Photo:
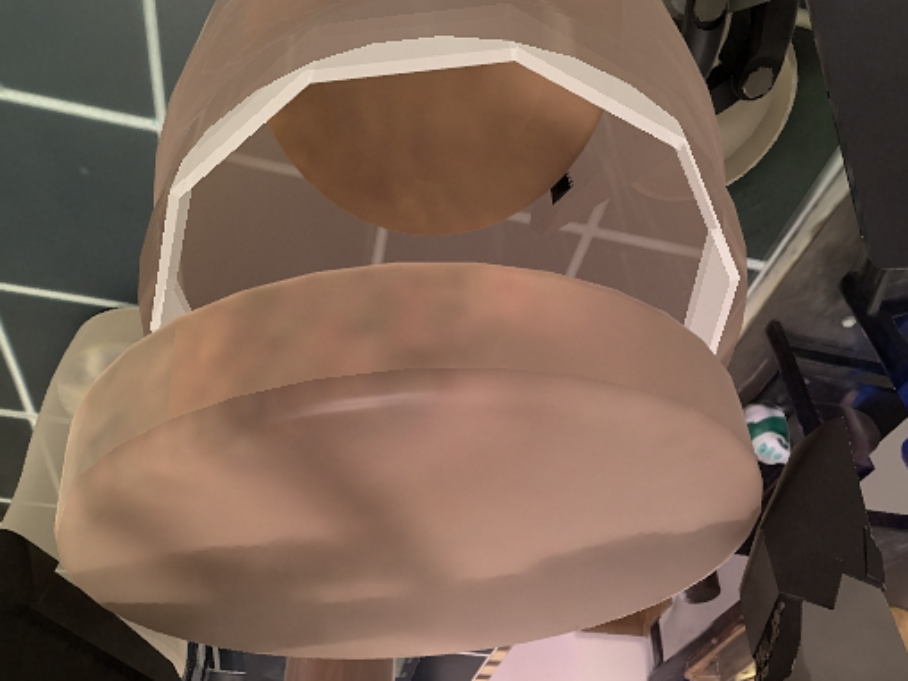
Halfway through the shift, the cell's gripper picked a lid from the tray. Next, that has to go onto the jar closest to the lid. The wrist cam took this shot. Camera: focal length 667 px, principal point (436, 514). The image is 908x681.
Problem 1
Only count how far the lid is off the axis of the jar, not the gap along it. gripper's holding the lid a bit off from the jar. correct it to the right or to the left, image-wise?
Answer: to the right
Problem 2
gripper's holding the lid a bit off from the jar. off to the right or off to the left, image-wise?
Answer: to the left
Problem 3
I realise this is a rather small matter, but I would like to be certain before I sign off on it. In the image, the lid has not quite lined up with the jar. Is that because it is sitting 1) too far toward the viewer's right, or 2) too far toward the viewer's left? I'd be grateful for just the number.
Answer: 2
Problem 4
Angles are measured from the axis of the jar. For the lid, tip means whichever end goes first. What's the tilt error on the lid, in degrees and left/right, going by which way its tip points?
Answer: 3° left
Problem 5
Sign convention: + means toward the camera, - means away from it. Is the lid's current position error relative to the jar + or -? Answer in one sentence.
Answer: The error is -.
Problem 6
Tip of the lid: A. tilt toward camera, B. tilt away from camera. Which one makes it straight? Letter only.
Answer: B
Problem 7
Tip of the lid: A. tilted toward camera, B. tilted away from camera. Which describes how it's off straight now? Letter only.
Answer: A
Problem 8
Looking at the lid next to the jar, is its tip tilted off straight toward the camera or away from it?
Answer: Its tip is tilted off toward the camera.
